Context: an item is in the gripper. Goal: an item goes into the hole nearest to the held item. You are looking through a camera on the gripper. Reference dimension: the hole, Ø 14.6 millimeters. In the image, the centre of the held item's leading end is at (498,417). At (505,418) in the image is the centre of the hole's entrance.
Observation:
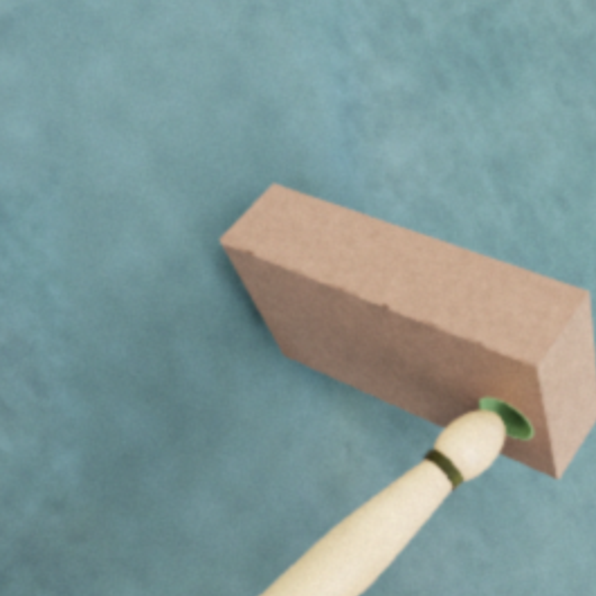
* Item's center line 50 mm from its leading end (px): (349,558)
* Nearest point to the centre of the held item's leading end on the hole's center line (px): (504,420)
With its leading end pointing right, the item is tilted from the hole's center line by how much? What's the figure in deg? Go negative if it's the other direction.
11
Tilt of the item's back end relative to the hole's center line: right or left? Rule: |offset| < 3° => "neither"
Left
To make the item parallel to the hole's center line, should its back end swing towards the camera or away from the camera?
Towards
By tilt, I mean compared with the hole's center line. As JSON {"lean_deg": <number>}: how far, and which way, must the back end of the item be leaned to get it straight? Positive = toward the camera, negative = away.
{"lean_deg": 5}
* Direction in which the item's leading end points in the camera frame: [0.70, -0.64, 0.31]
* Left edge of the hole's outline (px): (481,402)
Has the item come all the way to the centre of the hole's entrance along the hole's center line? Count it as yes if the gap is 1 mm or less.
Yes
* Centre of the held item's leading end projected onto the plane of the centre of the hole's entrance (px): (499,415)
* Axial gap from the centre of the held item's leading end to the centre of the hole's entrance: 0.6 mm
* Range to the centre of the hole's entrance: 21.9 cm
